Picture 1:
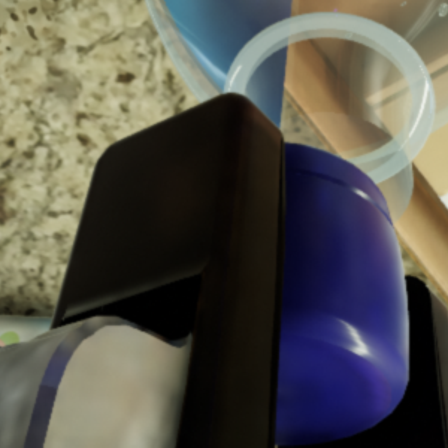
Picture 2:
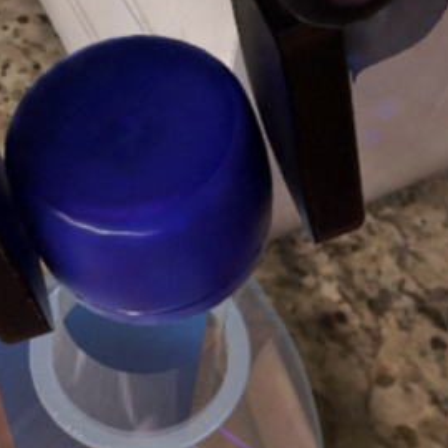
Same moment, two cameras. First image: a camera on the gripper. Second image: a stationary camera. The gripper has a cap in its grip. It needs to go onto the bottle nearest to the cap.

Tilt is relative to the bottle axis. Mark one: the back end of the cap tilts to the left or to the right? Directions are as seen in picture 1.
right
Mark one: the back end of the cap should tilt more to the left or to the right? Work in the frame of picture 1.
left
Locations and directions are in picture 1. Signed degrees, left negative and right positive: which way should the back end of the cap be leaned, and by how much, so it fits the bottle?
-3.5°
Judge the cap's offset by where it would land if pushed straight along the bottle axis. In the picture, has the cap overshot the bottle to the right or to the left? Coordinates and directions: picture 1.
It has overshot to the left.
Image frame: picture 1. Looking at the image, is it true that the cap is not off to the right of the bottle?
Yes
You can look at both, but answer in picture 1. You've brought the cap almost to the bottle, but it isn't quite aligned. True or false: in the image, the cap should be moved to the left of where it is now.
False
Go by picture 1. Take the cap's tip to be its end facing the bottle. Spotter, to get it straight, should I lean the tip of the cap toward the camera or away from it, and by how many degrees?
Away from the camera, 11.9°
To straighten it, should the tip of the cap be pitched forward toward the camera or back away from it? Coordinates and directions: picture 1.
The tip should be pitched back away from the camera.
